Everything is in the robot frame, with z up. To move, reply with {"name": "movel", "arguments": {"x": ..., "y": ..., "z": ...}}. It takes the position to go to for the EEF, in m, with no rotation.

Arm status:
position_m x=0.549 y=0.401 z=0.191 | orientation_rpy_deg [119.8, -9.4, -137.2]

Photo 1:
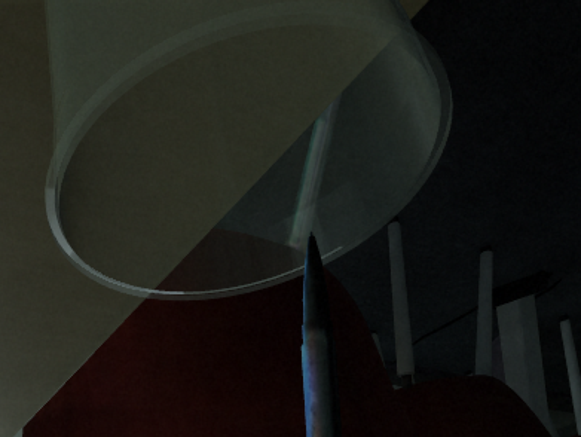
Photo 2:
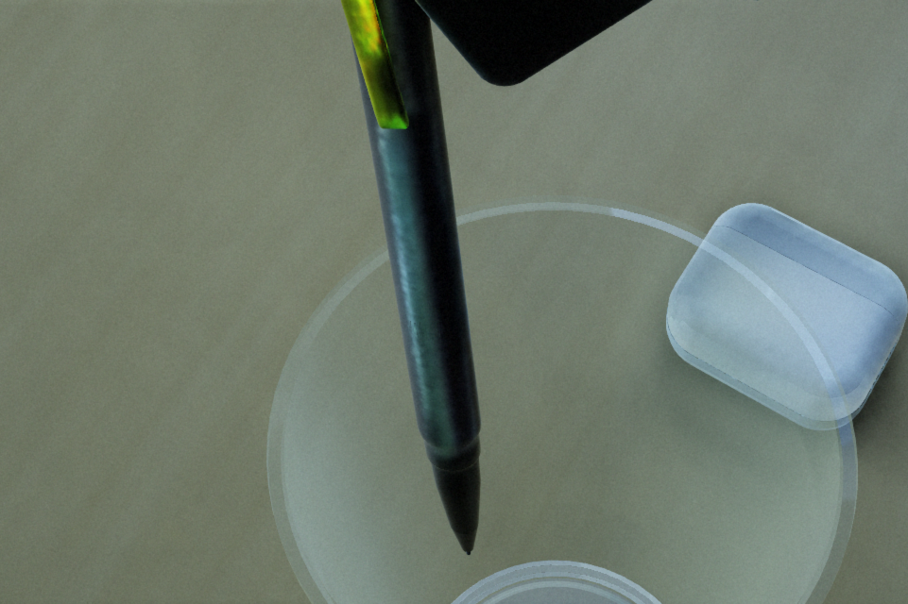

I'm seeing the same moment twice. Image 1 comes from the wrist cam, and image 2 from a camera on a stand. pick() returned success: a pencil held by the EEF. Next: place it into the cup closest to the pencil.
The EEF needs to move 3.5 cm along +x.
{"name": "movel", "arguments": {"x": 0.584, "y": 0.401, "z": 0.191}}
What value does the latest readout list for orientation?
[119.8, -9.4, -137.2]
